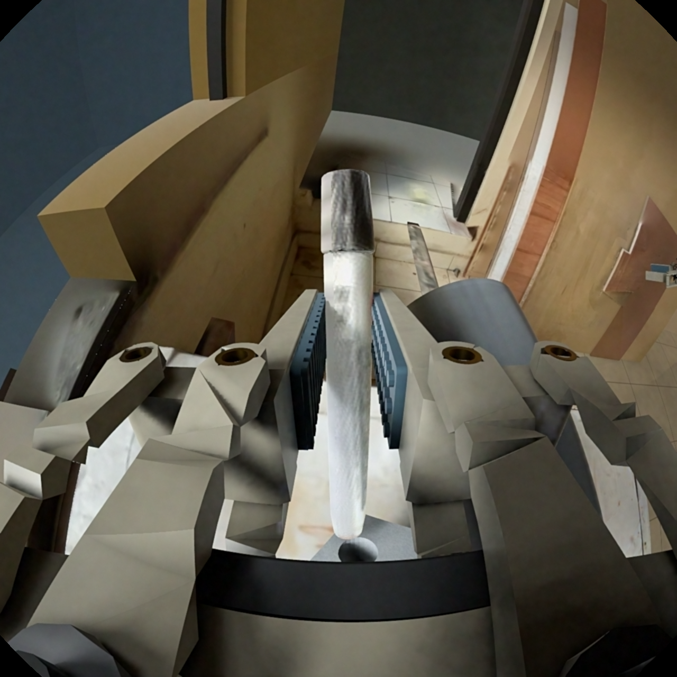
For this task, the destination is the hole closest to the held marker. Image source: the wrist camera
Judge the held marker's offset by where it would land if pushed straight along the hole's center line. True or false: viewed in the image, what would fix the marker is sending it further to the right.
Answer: True
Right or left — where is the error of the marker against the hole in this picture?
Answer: Left
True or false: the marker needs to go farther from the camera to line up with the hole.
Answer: False
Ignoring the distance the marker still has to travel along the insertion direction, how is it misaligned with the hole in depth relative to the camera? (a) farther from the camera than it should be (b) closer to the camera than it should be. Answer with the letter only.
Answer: a
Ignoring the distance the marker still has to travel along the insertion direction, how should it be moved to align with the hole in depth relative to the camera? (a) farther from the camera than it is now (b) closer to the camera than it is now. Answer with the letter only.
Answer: b
